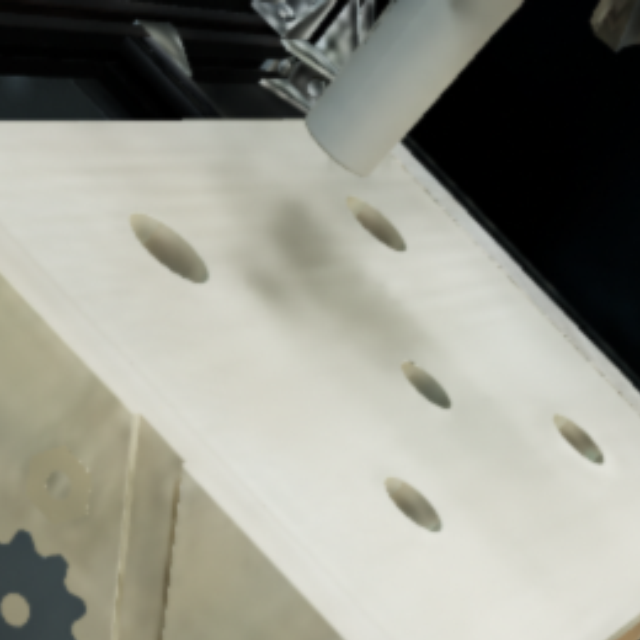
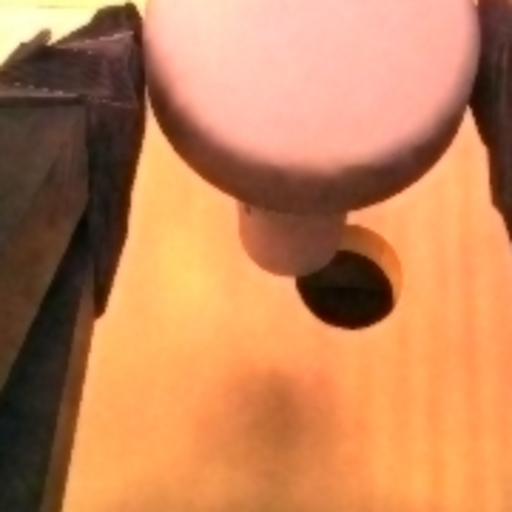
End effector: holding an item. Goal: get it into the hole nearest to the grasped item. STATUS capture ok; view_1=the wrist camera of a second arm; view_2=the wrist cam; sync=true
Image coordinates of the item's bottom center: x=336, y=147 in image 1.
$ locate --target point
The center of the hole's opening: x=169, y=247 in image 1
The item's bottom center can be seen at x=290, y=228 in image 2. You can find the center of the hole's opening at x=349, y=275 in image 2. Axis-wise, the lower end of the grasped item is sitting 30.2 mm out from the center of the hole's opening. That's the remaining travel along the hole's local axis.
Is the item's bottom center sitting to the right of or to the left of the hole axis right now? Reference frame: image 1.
right
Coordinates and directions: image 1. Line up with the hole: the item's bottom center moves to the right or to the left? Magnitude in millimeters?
11.2 mm left
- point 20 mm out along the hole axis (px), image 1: x=242, y=151
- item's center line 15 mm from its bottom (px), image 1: x=397, y=71
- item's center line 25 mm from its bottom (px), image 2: x=298, y=147
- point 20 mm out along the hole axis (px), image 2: x=361, y=228
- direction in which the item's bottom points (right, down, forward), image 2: [-0.01, 0.55, 0.83]
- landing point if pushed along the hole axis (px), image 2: x=280, y=300
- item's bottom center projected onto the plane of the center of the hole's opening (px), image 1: x=222, y=290
